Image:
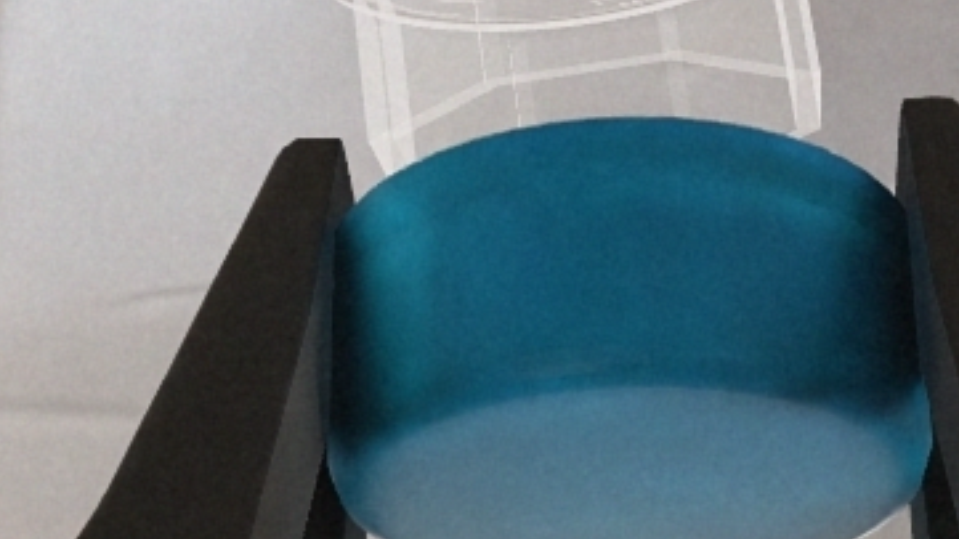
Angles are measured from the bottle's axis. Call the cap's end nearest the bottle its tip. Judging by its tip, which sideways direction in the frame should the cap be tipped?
Left
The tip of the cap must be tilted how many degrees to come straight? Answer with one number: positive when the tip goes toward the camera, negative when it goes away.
+11°
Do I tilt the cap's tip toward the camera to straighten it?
Yes.
